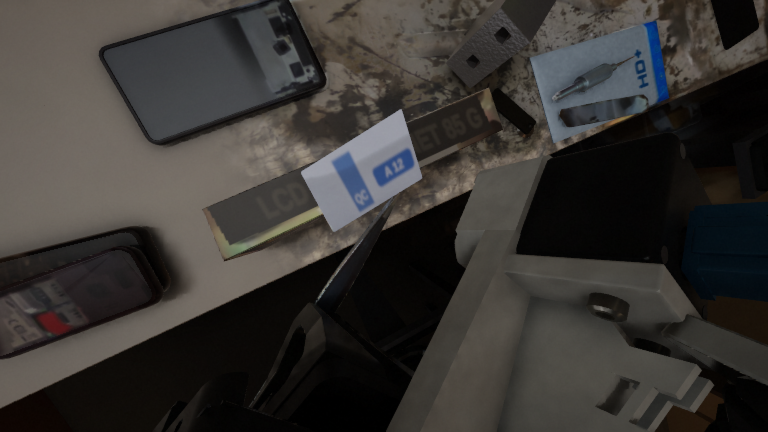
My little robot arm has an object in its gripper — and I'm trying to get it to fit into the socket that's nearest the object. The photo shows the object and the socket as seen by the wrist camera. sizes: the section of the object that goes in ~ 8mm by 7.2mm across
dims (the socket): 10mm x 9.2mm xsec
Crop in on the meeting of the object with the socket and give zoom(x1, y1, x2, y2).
zoom(280, 0, 550, 270)
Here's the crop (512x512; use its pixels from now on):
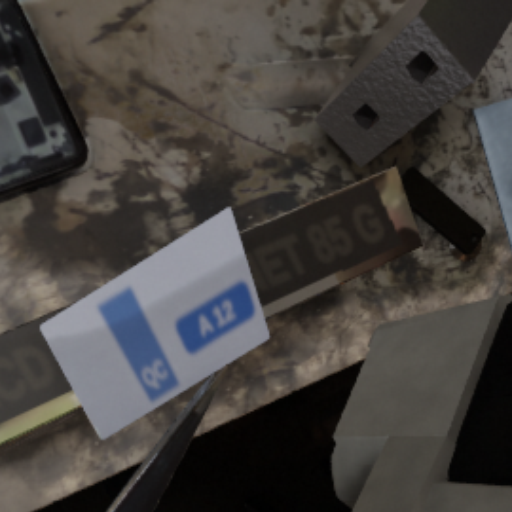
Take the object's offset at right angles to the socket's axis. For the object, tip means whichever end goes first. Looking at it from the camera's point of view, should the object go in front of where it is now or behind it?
front
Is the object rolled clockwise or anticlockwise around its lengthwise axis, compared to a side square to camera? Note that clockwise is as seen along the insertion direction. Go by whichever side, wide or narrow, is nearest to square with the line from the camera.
Clockwise
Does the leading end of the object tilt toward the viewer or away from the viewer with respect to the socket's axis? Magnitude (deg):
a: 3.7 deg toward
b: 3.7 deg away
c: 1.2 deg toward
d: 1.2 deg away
a
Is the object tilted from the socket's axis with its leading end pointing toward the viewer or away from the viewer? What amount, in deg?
3.7 deg toward
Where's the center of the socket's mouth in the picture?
[421, 68]
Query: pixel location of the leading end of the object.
[223, 365]
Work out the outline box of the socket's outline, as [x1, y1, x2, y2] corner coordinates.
[406, 50, 438, 83]
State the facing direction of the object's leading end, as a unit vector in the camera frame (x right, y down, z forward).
[0.52, -0.82, 0.24]
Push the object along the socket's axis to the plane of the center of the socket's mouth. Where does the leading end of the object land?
[411, 81]
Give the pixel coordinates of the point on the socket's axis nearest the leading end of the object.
[228, 358]
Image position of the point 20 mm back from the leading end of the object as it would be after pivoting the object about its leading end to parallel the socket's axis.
[188, 417]
